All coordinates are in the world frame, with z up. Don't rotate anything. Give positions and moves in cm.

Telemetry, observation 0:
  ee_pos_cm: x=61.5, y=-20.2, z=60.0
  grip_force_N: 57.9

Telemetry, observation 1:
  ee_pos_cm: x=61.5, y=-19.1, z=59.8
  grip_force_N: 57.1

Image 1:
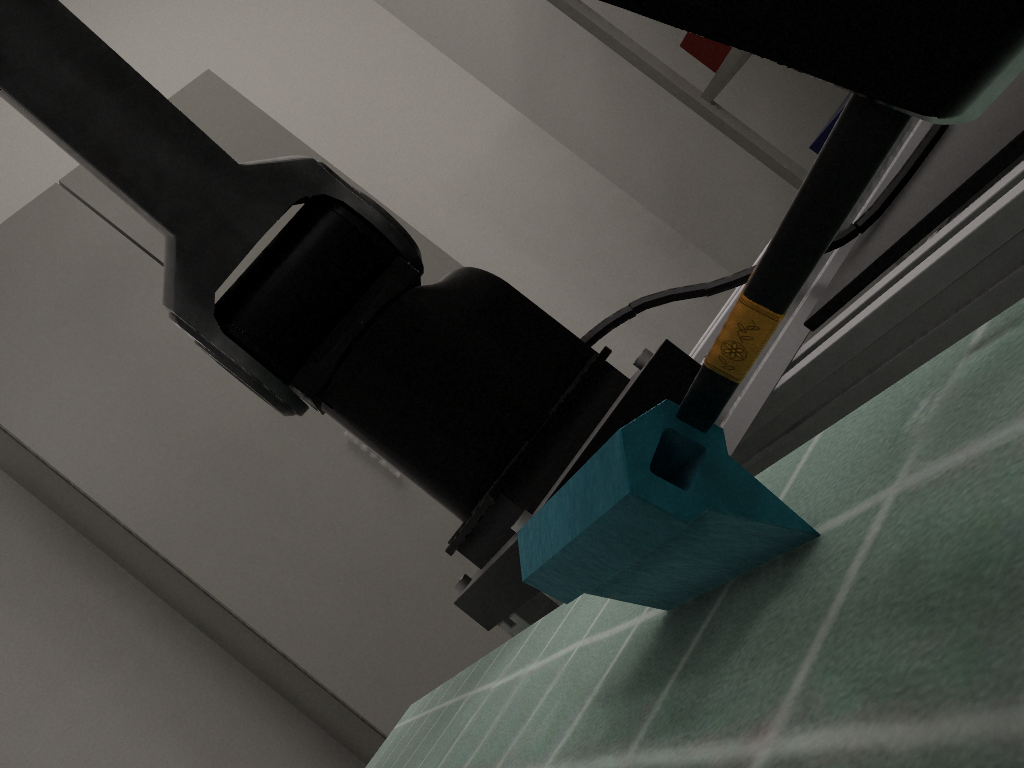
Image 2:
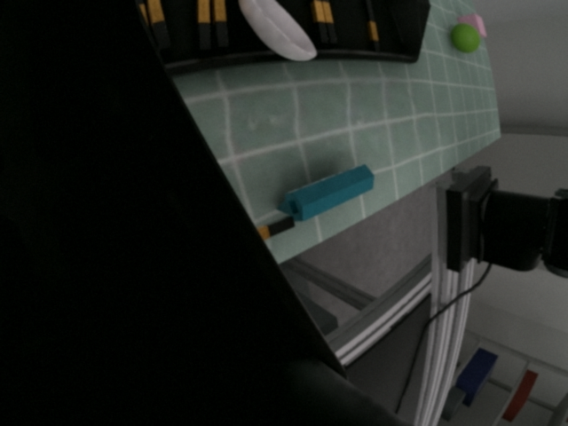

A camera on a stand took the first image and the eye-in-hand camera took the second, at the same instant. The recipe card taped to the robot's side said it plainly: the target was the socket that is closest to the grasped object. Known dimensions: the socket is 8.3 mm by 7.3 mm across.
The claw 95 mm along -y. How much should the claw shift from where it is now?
x=0.0, y=-9.5, z=0.0
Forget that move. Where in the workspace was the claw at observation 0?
x=61.5, y=-20.2, z=60.0
